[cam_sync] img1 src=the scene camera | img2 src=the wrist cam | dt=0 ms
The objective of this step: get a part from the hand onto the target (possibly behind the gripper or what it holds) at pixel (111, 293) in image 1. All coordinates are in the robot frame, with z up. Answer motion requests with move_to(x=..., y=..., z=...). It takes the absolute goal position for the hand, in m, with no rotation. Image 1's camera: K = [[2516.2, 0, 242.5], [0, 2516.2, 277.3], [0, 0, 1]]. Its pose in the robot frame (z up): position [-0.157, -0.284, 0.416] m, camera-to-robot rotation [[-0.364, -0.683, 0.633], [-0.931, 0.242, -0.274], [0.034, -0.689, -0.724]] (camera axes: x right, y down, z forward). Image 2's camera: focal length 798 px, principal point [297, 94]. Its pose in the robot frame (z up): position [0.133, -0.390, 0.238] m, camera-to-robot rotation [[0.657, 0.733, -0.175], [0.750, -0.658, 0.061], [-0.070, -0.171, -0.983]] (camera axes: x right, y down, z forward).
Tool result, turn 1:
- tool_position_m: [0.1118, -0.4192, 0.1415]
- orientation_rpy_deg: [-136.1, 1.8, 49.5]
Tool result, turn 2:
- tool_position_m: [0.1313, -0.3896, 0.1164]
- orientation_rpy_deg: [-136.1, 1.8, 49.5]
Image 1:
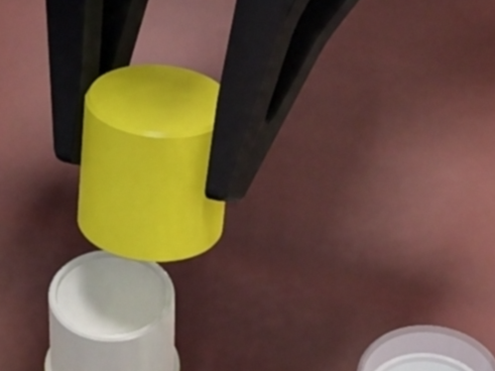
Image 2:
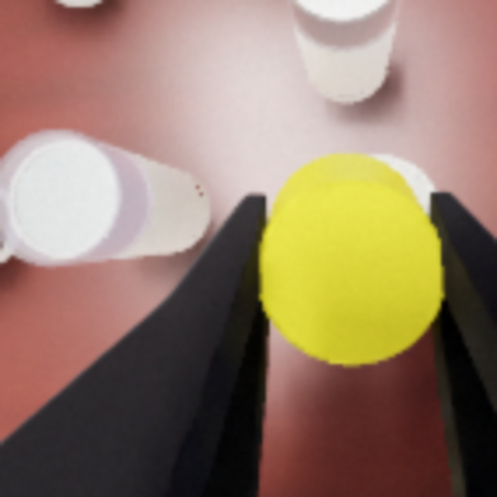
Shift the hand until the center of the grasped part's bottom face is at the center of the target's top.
move_to(x=0.1334, y=-0.3832, z=0.0989)

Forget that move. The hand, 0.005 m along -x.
move_to(x=0.1263, y=-0.3896, z=0.1164)

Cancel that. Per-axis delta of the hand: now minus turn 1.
[0.0195, 0.0296, -0.0251]
